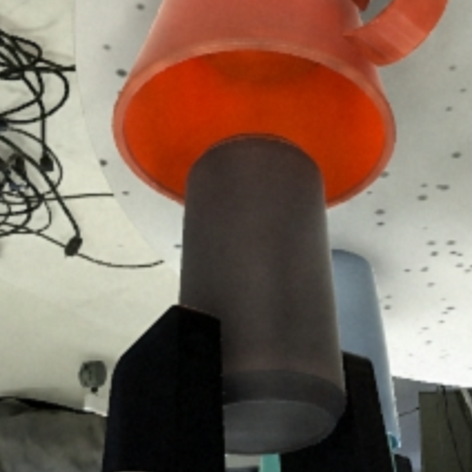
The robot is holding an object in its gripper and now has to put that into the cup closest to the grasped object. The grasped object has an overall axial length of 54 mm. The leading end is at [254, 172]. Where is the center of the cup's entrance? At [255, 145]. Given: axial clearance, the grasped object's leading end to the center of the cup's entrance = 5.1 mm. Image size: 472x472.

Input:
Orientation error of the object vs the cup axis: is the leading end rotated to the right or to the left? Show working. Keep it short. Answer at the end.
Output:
Leading end at [254, 172]
50 mm back along its center line: [260, 406]
If it were straight, that would be at [243, 416]
The difference has a component of 16.6 px to the right
At about 6.14 px/mm, that's 16.6 / 6.14 = 2.7 mm
Its back end leans asin(2.7 / 50) = 3° that way, so its leading end points to the left
=> left

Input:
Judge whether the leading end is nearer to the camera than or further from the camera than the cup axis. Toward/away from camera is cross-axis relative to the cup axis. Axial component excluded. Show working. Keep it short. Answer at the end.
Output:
Leading end at [254, 172], cup at [255, 145]
Gap along the axis ≈ 5.1 mm
Pushed straight in, it lands at [255, 152]
Its miss has a component of 6.9 px further from the camera
Scale that way ≈ 2.95 px/mm
Offset = 6.9 / 2.95 = 2.3 mm
=> further

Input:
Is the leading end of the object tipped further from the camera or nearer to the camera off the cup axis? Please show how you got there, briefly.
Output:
Leading end at [254, 172]
50 mm back along its center line: [260, 406]
If it were straight, that would be at [243, 416]
The difference has a component of 8.3 px nearer to the camera
At about 1.93 px/mm, that's 8.3 / 1.93 = 4.3 mm
Its back end leans asin(4.3 / 50) = 5° that way, so its leading end points further from the camera
=> further
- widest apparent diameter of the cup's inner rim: 262 px
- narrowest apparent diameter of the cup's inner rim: 163 px
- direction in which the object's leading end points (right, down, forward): [-0.08, -0.77, 0.64]
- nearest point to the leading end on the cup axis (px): [254, 165]
